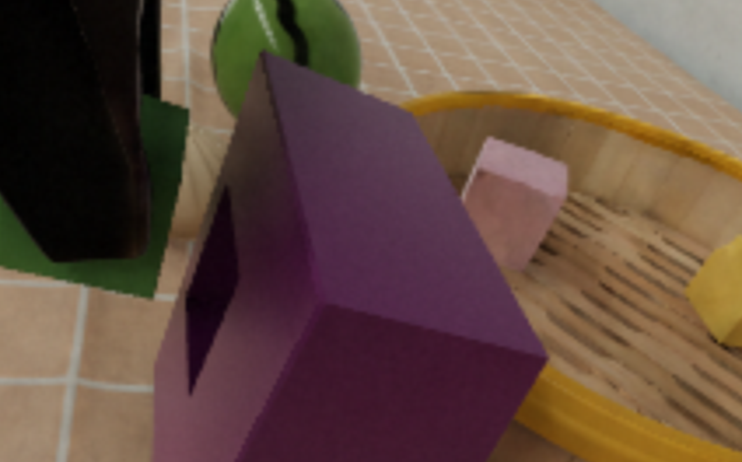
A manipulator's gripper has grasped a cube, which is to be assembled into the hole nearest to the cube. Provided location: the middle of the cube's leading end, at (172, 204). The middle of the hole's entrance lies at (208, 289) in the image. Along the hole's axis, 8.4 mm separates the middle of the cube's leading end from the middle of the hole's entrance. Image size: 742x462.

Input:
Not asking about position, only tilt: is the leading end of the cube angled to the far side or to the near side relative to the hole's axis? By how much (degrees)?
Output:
5° to the near side
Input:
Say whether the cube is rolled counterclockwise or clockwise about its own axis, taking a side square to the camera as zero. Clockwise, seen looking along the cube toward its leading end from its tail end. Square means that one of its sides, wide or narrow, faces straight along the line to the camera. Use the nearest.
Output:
clockwise
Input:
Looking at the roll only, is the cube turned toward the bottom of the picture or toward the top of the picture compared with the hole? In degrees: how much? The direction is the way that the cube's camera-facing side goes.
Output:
0°
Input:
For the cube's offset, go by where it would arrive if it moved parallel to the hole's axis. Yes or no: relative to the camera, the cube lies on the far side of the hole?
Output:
Yes
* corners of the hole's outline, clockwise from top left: (227, 176), (239, 278), (188, 404), (185, 296)
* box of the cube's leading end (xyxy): [153, 106, 191, 304]
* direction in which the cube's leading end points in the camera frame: [0.92, 0.18, 0.35]
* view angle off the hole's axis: 78°
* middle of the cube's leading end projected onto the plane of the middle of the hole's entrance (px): (207, 214)
